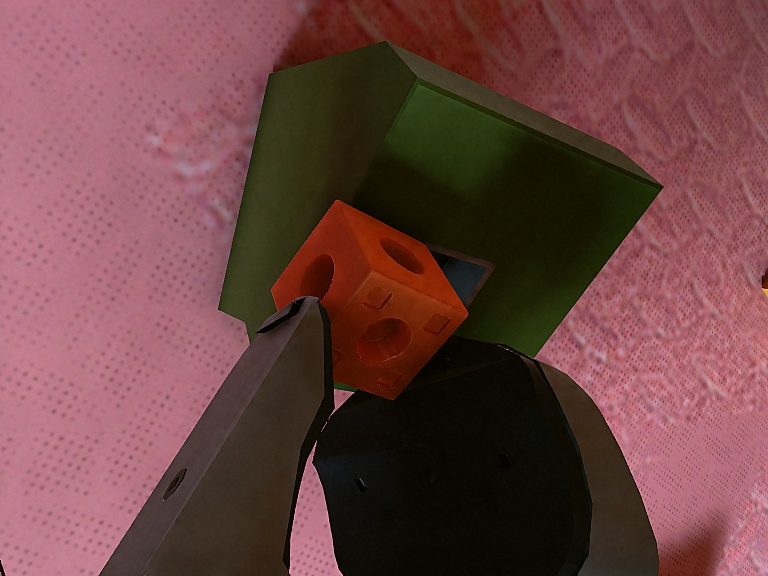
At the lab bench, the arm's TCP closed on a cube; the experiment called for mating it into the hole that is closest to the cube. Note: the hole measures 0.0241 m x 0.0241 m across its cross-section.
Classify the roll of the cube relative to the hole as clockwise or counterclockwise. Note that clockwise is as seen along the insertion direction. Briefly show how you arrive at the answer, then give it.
Across its leading end, its midline runs from (316, 308) to (383, 221)
Matched to the hole, that would run from (324, 310) to (375, 218)
So it's rolled about 9° clockwise
Answer: Clockwise

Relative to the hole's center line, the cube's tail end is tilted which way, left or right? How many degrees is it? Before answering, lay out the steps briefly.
Leading end at (349, 266)
10 mm back along its center line: (365, 301)
If it were straight, that would be at (365, 302)
The difference has a component of 0.6 px right
At about 6.25 px/mm, that's 0.6 / 6.25 = 0.1 mm
Its tail end leans asin(0.1 / 10) = 1° that way, so its leading end points left
Answer: 1° right

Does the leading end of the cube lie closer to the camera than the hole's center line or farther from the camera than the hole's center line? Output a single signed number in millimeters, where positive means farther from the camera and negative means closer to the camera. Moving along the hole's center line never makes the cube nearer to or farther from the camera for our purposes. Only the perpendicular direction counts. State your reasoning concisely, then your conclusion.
Leading end at (349, 266), hole at (405, 303)
Gap along the axis ≈ 2.2 mm
Pushed straight in, it lands at (345, 258)
Its miss has a component of 66.4 px closer to the camera
Scale that way ≈ 4.17 px/mm
Offset = 66.4 / 4.17 = 15.9 mm
Answer: -15.9

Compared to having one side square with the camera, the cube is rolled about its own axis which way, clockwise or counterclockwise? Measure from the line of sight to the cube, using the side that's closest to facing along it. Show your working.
Across its leading end, its midline runs from (316, 308) to (383, 221)
Square to the camera, that would run from (296, 290) to (401, 241)
So it's rolled about 34° counterclockwise
Answer: Counterclockwise

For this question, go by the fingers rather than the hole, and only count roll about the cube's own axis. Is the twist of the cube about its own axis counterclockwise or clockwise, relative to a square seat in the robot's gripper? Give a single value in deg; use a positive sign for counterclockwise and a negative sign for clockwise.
-10

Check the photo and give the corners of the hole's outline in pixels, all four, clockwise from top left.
(381, 235), (488, 267), (426, 360), (321, 339)

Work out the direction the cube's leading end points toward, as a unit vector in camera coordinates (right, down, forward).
[-0.30, -0.59, 0.75]
